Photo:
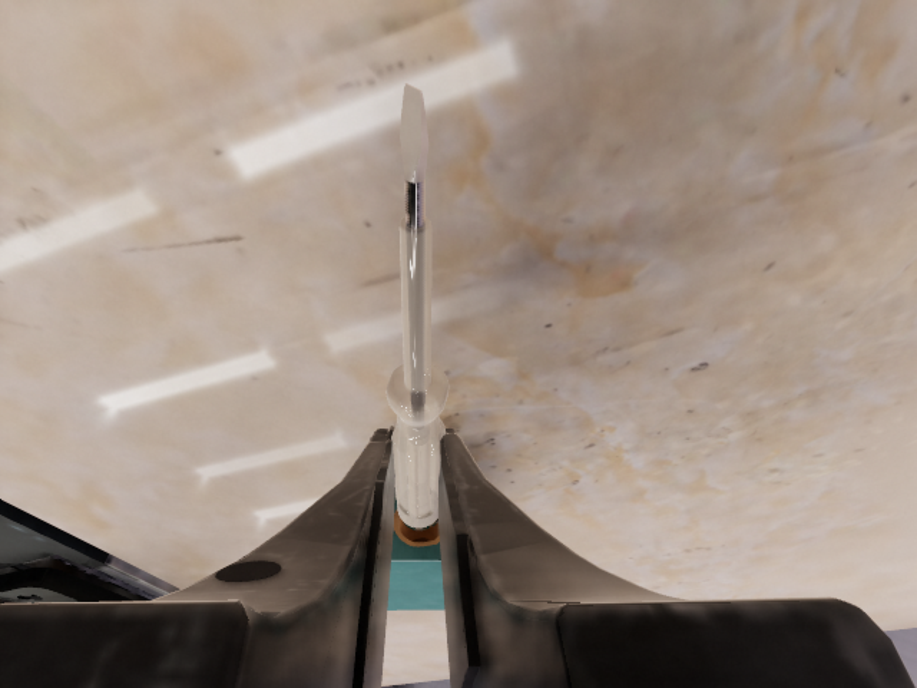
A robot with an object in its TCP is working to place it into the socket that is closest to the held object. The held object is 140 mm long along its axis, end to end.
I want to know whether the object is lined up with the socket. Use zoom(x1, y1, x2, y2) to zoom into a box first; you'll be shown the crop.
zoom(340, 400, 530, 590)
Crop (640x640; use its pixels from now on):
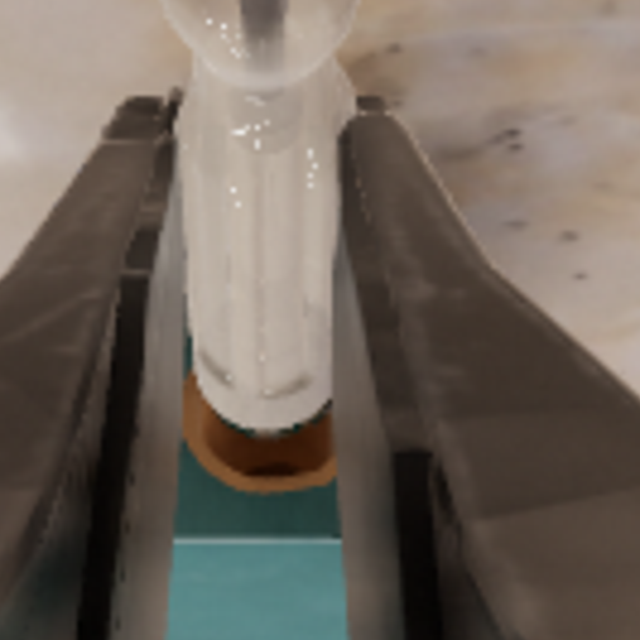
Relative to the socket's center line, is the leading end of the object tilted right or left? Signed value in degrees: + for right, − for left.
-0.4
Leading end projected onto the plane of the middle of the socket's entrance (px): (270, 426)
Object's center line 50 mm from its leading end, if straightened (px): (259, 81)
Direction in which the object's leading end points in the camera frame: [-0.05, 0.64, 0.77]
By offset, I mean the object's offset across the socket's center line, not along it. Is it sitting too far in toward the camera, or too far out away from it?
Too far in toward the camera
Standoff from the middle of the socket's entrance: 9.7 mm
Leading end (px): (269, 381)
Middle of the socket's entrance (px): (274, 407)
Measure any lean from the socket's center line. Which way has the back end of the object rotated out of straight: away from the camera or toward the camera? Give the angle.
Toward the camera, 5.0°
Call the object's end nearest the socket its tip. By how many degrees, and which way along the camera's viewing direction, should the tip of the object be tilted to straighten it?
5.0° toward the camera
